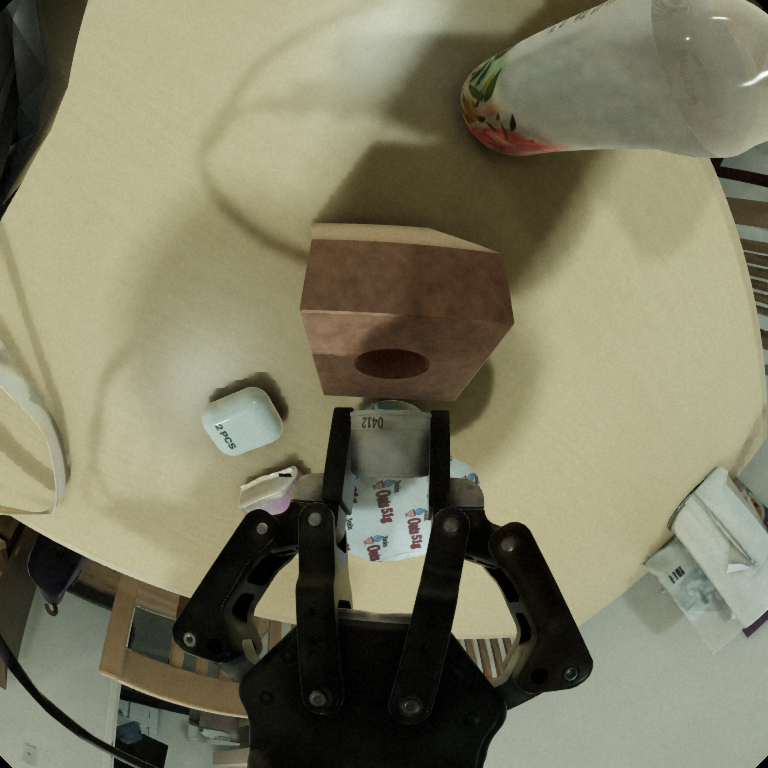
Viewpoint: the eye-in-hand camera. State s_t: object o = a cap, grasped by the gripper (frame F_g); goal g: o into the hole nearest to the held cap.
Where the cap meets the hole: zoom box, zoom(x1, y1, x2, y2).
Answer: zoom(280, 260, 510, 490)
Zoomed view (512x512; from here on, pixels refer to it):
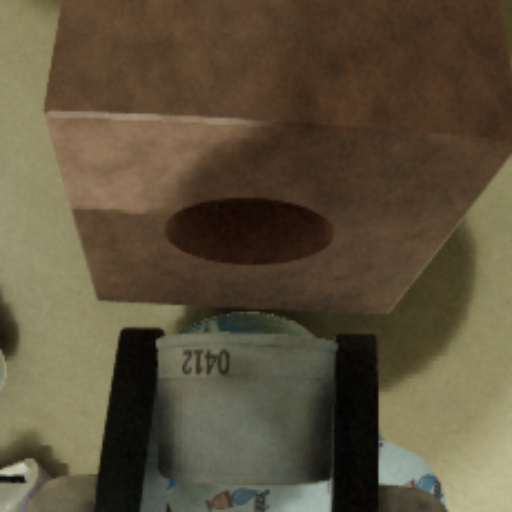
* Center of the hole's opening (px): (249, 234)
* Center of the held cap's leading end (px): (249, 344)
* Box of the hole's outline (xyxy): [163, 198, 333, 264]
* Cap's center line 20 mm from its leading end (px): (245, 460)
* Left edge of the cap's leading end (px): (155, 341)
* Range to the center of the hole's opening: 16.0 cm
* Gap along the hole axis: 25 mm
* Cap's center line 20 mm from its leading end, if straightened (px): (246, 459)
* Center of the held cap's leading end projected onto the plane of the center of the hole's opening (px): (252, 211)
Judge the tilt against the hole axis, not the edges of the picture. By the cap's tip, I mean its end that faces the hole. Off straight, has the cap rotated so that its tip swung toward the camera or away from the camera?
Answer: Toward the camera
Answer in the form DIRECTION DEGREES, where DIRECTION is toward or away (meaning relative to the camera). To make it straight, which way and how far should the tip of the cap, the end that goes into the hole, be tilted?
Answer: away 9
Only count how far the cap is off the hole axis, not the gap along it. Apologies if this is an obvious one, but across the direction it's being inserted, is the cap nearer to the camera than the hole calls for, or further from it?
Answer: nearer
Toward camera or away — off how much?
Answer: 11 mm toward the camera.
